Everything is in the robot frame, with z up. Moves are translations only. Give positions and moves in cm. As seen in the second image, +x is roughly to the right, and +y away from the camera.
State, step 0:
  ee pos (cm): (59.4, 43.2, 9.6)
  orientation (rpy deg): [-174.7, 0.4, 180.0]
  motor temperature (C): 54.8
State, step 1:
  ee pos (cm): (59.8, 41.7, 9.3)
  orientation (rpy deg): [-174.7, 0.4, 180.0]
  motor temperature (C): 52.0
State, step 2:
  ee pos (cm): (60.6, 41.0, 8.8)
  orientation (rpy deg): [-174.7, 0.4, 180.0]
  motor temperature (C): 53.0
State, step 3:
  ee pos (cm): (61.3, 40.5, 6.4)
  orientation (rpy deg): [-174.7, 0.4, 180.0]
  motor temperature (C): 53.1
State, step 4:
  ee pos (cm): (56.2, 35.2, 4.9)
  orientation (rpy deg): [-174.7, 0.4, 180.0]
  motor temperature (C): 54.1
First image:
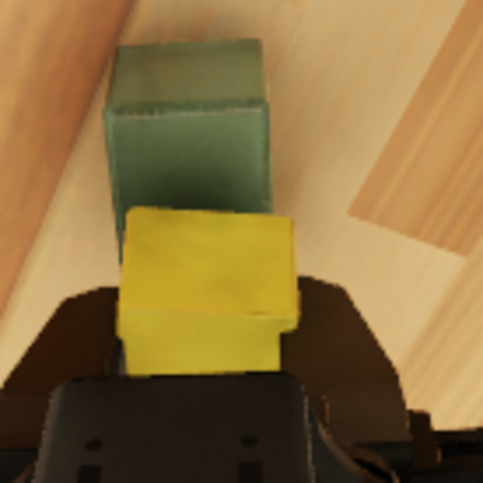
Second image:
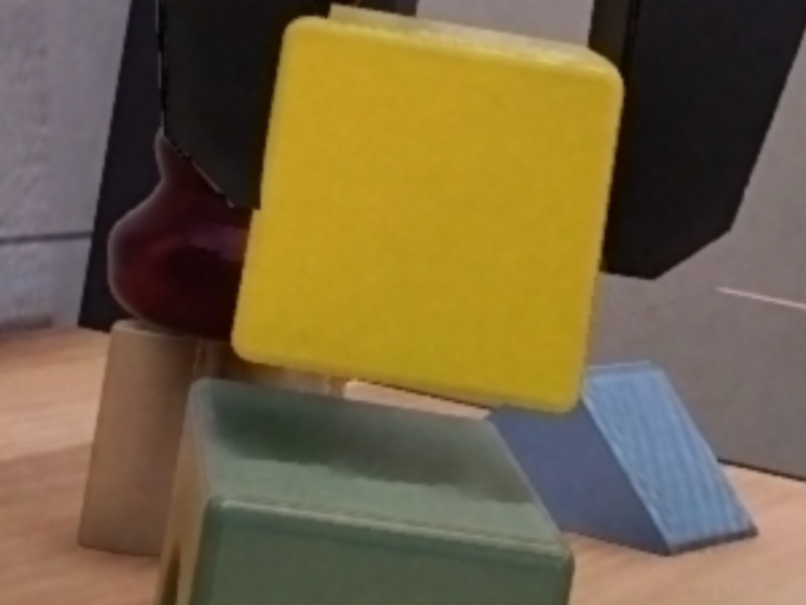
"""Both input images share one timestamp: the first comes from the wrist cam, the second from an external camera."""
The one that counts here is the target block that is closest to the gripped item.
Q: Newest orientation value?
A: [-174.7, 0.4, 180.0]
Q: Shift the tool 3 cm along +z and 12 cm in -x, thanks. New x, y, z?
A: (44.2, 35.2, 7.9)
